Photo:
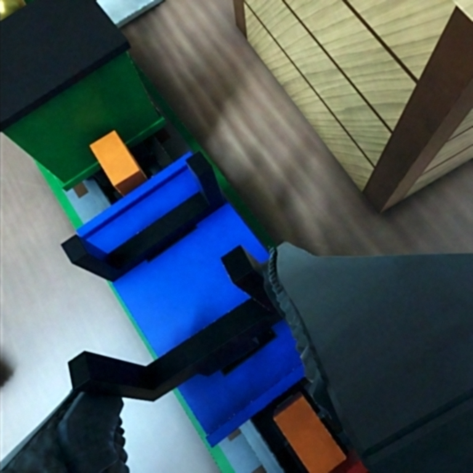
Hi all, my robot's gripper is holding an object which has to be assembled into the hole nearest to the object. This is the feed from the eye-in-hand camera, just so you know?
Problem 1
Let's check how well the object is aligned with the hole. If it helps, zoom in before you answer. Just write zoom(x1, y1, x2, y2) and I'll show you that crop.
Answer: zoom(80, 230, 300, 450)
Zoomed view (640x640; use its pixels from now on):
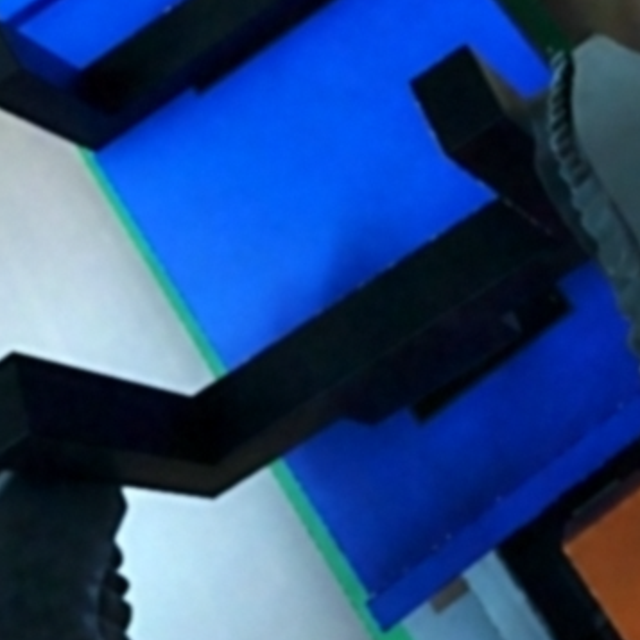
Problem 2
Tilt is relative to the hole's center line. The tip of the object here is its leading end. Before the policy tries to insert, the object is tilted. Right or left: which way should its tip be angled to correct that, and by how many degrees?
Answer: Left, 20 degrees
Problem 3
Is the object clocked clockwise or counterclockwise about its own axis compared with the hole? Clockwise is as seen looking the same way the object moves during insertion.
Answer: Clockwise
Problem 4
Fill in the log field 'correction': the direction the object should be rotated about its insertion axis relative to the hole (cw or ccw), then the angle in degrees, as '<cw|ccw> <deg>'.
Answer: ccw 7
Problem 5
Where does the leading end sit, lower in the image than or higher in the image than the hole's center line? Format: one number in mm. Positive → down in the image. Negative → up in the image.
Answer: 3.3
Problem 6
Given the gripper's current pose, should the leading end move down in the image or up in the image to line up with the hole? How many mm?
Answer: Up, 3.3 mm
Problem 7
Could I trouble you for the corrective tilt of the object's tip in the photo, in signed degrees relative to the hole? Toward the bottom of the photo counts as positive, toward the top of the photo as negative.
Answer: -9°
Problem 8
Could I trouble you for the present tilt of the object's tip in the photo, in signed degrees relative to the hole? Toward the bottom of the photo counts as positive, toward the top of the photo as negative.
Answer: +9°
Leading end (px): [441, 352]
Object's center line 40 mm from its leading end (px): [237, 266]
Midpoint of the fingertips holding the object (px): [319, 315]
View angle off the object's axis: 28°
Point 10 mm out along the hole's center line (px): [463, 324]
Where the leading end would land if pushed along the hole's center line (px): [455, 355]
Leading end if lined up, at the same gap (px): [458, 322]
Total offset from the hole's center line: 3.8 mm
